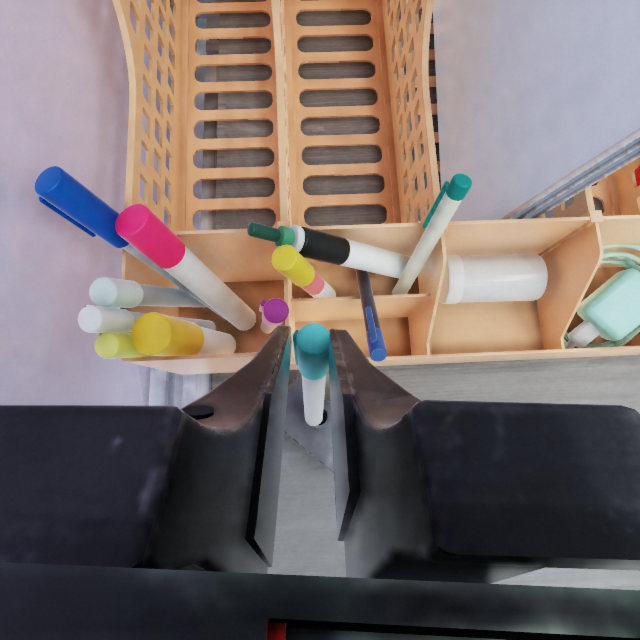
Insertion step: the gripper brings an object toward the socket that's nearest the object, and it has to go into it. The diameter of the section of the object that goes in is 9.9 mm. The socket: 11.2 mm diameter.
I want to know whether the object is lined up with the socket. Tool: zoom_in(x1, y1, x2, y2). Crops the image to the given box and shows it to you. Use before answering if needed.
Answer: zoom_in(260, 380, 360, 480)
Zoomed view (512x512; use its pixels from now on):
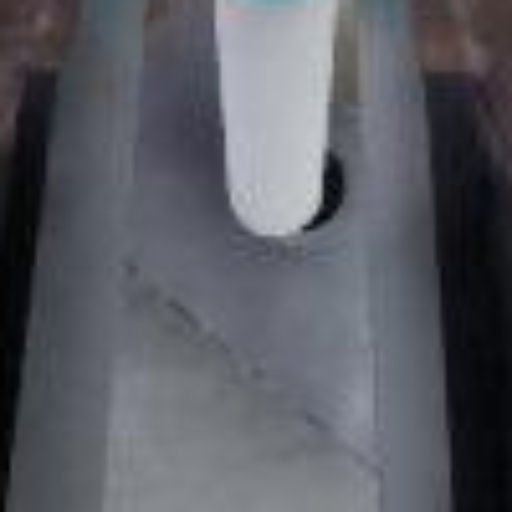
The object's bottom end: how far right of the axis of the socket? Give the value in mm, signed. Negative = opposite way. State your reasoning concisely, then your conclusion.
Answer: Leading end at x=275, y=193, socket at x=305, y=195
Gap along the axis ≈ 4.2 mm
Pushed straight in, it lands at x=275, y=191
Its miss has a component of 30.8 px left
Scale that way ≈ 9.06 px/mm
Offset = 30.8 / 9.06 = 3.4 mm
So: -3.4
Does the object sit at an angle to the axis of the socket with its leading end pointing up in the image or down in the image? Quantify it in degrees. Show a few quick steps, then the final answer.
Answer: Leading end at x=275, y=193
50 mm back along its center line: x=275, y=52
If it were straight, that would be at x=276, y=210
The difference has a component of 158.0 px up in the image
At about 11.7 px/mm, that's 158.0 / 11.7 = 13.5 mm
Its back end leans asin(13.5 / 50) = 16° that way, so its leading end points down in the image
So: down, 16°
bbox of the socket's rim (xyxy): [254, 143, 357, 248]
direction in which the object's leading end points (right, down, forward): [-0.01, 0.45, 0.89]
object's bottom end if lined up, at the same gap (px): x=306, y=197
